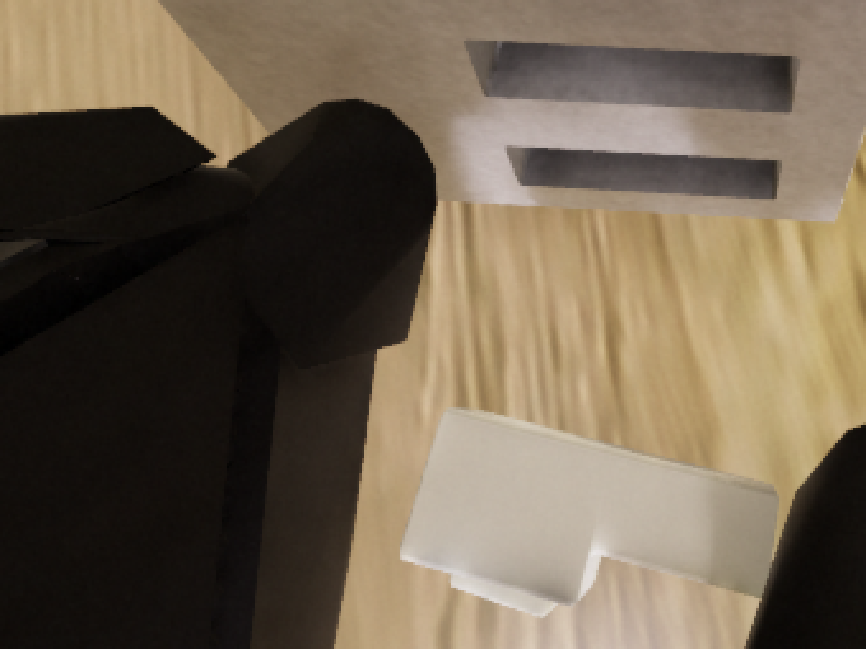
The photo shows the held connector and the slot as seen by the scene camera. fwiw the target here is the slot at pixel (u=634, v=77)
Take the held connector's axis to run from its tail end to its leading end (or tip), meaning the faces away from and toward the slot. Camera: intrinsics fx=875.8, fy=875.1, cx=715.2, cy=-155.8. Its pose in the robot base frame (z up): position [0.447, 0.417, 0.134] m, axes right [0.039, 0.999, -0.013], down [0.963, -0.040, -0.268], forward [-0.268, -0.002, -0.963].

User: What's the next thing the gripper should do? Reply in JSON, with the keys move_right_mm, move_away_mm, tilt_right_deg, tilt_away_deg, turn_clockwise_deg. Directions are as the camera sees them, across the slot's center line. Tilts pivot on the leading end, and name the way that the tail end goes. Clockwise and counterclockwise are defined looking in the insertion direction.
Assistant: {"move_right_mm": -1.7, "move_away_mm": -15.2, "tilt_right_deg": 8, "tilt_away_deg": -10, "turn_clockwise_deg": 1}

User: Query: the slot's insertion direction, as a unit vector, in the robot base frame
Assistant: [-0.89, 0.08, -0.45]

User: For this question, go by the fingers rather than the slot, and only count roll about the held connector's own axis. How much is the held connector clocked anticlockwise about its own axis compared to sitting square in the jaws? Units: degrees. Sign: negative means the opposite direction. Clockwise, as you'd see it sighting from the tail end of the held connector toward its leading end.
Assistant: -1

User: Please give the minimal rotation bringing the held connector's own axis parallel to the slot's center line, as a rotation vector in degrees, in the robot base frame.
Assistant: [-5, -9, 8]

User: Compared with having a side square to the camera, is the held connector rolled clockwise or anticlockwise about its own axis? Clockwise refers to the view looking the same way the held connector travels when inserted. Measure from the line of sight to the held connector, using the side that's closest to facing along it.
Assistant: Anticlockwise

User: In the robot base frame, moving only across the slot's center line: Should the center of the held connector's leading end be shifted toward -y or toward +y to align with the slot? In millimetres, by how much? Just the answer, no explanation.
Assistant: 0 mm

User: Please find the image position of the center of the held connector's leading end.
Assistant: (614, 446)

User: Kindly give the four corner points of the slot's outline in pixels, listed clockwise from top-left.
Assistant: (462, 39), (801, 56), (791, 113), (484, 97)

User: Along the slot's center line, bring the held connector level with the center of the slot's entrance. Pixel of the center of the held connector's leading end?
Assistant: (645, 154)

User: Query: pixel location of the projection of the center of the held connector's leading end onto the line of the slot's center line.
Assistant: (594, 407)
